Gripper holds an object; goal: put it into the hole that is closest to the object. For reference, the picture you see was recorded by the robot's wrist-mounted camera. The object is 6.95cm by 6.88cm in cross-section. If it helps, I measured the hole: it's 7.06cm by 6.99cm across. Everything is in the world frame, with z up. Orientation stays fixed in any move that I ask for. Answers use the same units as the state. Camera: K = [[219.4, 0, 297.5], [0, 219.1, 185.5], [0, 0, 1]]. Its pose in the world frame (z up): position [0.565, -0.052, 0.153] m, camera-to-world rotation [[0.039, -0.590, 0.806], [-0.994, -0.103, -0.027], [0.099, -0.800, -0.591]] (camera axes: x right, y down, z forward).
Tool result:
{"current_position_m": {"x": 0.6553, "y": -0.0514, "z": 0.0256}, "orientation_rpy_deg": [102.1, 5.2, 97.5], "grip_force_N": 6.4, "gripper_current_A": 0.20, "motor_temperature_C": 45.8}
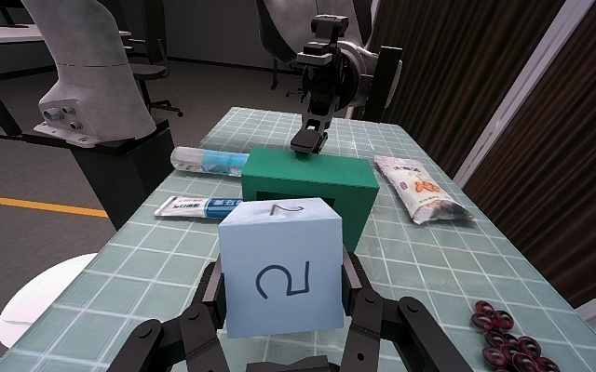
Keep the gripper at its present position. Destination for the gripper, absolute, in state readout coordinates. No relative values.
{"x": 0.6553, "y": -0.0514, "z": 0.0256}

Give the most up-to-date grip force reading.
6.4 N
